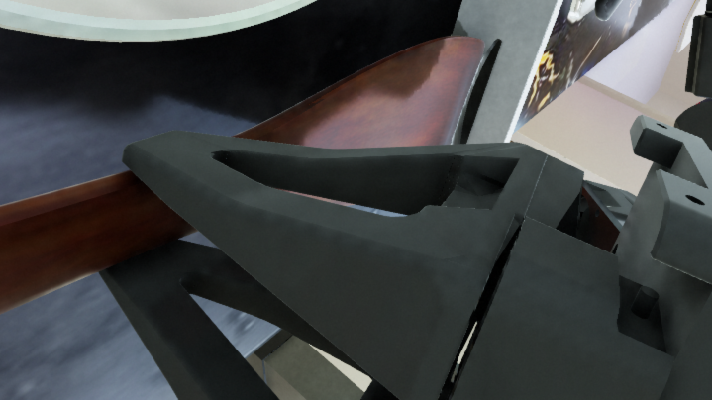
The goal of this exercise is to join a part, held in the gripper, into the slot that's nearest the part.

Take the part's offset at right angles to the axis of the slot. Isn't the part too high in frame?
Yes
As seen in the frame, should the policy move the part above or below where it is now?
Below
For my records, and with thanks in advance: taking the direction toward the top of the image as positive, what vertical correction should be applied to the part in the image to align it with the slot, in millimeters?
-1.4 mm
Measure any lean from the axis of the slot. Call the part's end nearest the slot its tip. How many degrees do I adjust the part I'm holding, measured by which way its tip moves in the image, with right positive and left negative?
-6°
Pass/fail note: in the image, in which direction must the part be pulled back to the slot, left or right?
Right
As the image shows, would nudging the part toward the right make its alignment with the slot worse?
No
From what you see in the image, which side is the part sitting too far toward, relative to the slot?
The left
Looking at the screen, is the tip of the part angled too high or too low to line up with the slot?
Too low
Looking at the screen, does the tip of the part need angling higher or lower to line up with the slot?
Higher
